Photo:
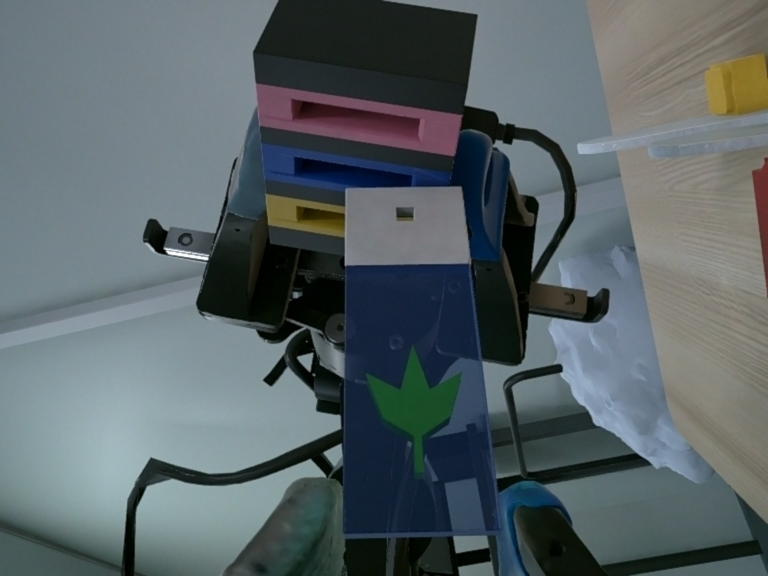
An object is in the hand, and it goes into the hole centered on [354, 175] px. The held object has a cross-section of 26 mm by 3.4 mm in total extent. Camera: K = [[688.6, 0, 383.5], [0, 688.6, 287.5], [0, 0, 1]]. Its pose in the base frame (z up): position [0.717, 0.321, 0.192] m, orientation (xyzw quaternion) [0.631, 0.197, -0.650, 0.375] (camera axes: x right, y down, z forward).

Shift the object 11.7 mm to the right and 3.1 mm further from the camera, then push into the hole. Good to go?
No. That move goes the wrong way. Tilt the object's rear end 11° to the left, pivoting on its leading end. Roll it 4° clockwise, as seen from its rear end. Shift the object 11.7 mm to the left and 3.1 mm further from the camera. Then slide it straight in.
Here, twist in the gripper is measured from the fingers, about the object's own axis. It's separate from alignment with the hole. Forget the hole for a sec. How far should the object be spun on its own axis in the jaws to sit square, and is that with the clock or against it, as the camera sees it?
2 degrees against the clock
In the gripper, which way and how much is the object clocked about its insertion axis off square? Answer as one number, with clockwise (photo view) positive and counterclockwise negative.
2°
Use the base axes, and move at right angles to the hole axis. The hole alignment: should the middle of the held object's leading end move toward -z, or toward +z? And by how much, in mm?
+z, 11.6 mm
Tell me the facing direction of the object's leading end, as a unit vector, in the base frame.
[-0.99, 0.11, -0.08]
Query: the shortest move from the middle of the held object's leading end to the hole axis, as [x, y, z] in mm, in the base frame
[-2.9, 2.1, 11.6]
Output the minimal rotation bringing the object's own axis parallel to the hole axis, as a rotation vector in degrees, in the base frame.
[-2, -9, 6]
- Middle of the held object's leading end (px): (403, 191)
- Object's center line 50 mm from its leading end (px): (414, 390)
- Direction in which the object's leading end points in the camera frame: [-0.02, -0.82, 0.58]
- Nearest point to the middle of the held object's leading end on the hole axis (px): (351, 188)
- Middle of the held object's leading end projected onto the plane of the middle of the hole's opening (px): (406, 178)
